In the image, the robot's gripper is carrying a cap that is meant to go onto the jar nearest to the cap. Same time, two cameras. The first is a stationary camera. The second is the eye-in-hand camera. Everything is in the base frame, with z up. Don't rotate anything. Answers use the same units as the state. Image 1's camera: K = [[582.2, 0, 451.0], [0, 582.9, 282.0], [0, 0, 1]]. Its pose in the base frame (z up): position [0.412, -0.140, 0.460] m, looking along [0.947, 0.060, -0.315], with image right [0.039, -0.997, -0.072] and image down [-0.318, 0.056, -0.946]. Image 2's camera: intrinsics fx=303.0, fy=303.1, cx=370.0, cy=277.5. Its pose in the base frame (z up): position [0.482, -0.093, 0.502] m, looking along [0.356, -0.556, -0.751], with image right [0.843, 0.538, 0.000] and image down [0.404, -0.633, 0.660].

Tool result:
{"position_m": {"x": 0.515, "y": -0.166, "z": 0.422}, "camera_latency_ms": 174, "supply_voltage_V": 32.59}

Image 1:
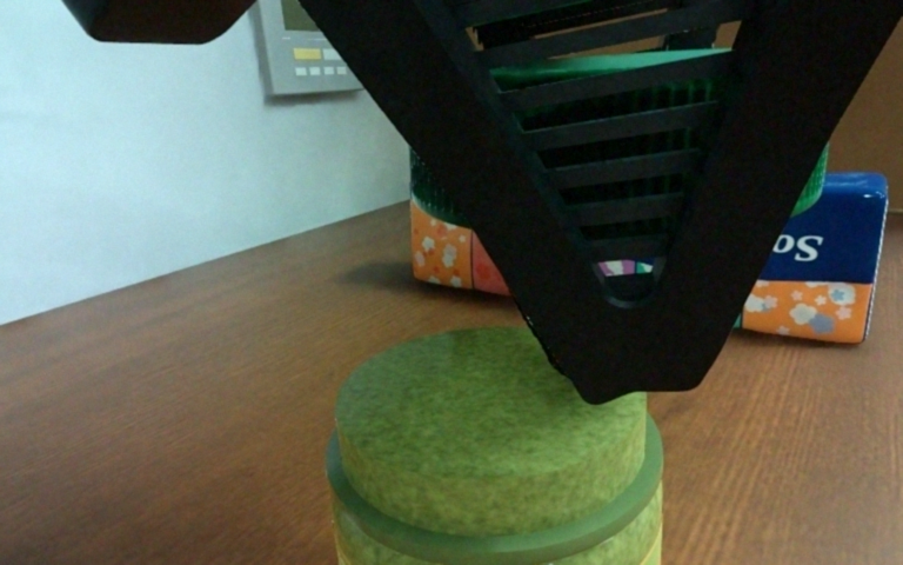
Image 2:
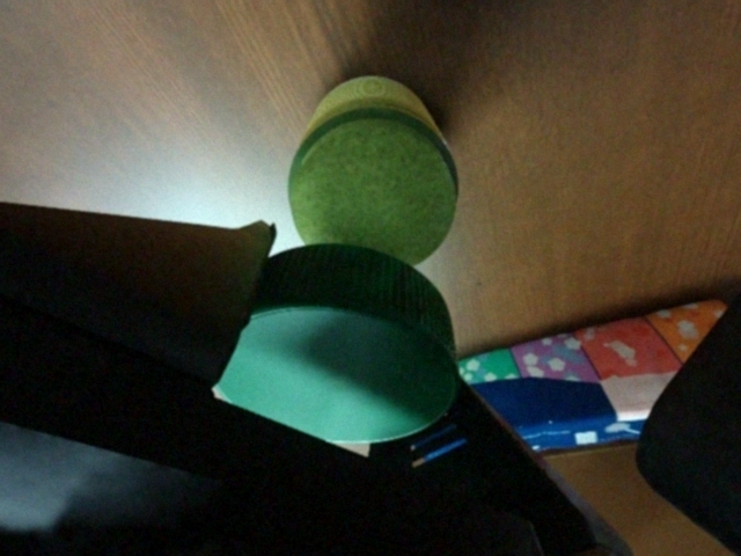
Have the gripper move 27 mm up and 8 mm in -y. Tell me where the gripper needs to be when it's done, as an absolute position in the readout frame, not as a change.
{"x": 0.515, "y": -0.174, "z": 0.449}
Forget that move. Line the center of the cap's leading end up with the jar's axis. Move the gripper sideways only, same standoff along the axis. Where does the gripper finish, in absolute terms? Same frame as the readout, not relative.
{"x": 0.513, "y": -0.144, "z": 0.422}
